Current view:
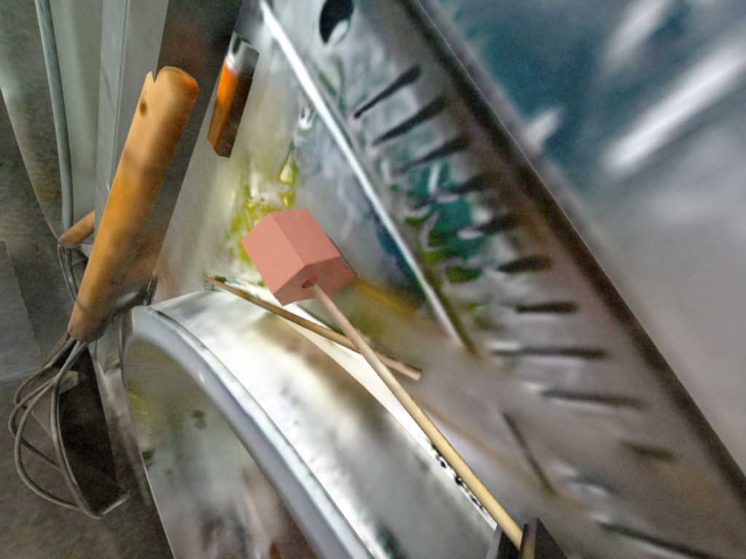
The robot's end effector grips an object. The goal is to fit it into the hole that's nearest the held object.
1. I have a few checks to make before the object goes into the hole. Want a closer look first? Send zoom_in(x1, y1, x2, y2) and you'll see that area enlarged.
zoom_in(260, 260, 360, 360)
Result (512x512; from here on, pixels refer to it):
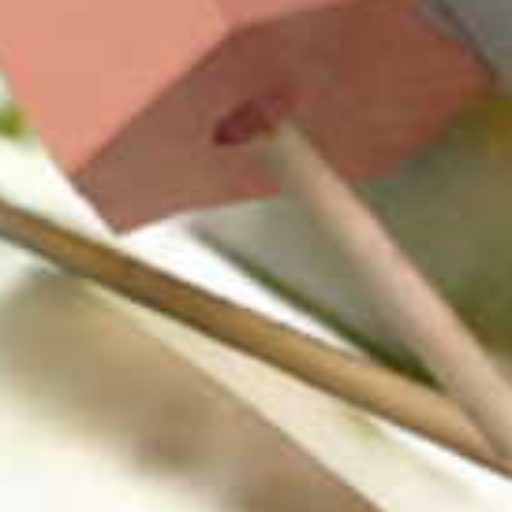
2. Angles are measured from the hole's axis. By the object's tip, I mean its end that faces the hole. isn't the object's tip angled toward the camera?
yes
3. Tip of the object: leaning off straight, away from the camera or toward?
Toward
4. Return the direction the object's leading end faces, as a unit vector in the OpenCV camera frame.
[-0.65, -0.74, 0.17]
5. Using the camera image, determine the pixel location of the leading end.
(269, 130)
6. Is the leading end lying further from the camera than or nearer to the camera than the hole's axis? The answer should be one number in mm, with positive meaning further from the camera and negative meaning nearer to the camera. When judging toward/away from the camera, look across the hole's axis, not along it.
0.3
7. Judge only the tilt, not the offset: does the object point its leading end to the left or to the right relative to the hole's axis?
Left
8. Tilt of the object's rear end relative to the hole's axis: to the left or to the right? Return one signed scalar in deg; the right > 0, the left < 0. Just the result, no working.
6
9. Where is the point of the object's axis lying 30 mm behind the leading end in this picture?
(475, 381)
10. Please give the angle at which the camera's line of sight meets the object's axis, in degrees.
73 degrees
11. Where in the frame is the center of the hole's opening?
(259, 114)
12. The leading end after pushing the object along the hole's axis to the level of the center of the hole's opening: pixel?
(259, 115)
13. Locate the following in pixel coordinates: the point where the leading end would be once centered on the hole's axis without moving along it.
(269, 128)
